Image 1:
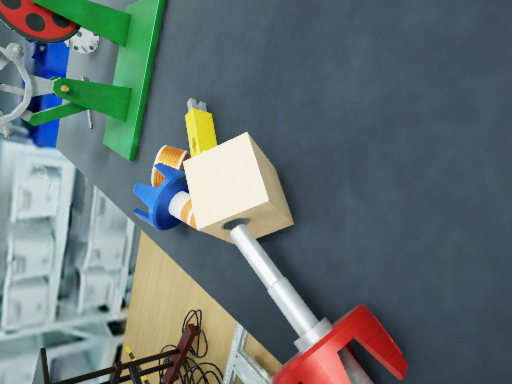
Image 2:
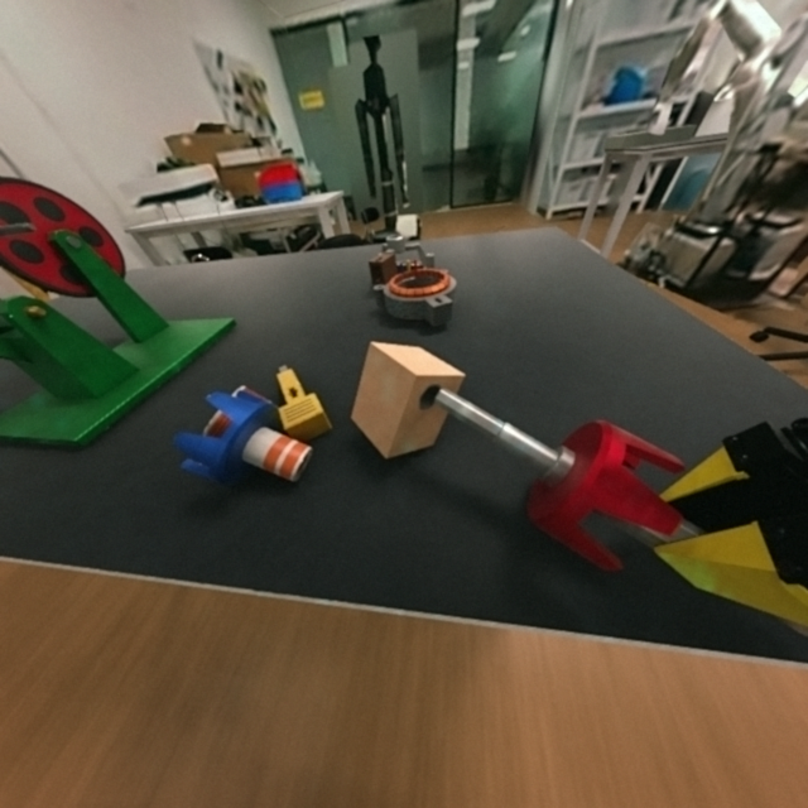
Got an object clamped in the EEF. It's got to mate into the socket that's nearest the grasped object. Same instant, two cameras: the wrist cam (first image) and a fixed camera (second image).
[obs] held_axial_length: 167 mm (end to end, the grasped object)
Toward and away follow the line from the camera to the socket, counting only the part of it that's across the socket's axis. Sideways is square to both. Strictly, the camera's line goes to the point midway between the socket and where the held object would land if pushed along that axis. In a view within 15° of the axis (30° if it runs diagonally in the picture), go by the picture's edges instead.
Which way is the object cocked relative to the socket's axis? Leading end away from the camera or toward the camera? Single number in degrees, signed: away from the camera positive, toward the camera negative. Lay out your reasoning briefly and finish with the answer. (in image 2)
If it were straight, the object would be seen about 58° from end-on
It's seen about 78° from end-on
Its tail end leans 78 - 58 = 20° away from the camera, so its leading end points toward the camera
=> -20
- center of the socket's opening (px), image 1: (235, 224)
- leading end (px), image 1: (236, 229)
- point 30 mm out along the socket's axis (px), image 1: (248, 274)
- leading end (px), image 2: (438, 395)
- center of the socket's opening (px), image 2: (430, 397)
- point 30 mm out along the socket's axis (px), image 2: (469, 426)
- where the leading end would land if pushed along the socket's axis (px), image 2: (433, 391)
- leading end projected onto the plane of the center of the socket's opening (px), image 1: (234, 222)
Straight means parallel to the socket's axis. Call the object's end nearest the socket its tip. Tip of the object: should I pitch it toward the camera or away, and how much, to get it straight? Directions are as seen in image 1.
Toward, 3°
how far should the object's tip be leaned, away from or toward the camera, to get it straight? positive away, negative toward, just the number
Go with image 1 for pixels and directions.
-3°
